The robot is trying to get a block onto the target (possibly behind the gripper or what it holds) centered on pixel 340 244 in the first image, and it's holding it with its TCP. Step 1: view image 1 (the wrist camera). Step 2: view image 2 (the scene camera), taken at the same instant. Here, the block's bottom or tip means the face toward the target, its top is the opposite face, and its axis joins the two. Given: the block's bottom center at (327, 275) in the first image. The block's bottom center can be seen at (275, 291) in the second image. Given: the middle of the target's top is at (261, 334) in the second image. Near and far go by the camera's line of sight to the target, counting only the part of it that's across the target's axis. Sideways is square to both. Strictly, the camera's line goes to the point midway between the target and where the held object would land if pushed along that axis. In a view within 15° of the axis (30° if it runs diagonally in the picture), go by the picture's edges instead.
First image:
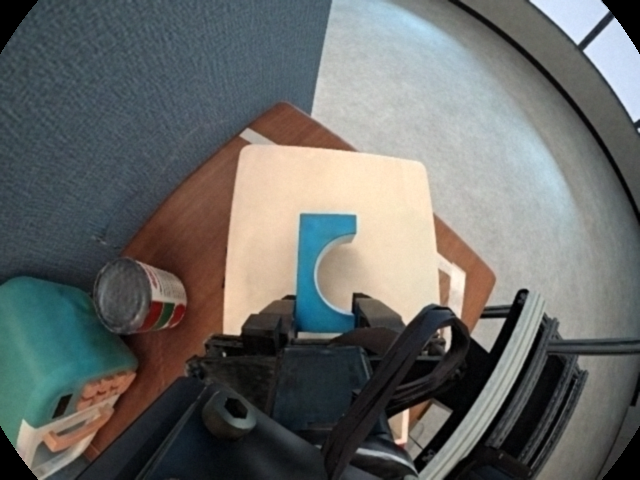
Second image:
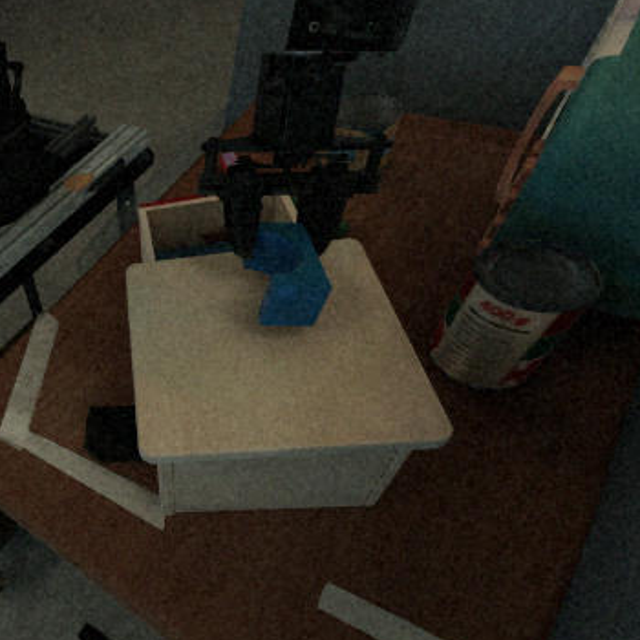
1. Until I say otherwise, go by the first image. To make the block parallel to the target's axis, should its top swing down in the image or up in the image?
Up
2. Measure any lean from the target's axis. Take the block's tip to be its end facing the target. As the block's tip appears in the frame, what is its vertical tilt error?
Tip tilted up
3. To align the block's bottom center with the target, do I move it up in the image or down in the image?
Up
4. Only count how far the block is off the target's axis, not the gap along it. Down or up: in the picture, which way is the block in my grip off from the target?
down
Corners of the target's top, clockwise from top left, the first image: (241, 143), (425, 162), (440, 349), (220, 355)
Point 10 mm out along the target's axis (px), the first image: (344, 240)
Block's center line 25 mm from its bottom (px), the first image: (326, 272)
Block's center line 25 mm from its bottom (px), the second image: (288, 257)
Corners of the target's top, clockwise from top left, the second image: (125, 263), (359, 234), (459, 438), (139, 457)
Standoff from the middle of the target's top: 11.6 mm
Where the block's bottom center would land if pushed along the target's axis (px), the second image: (272, 305)
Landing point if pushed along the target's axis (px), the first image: (324, 277)
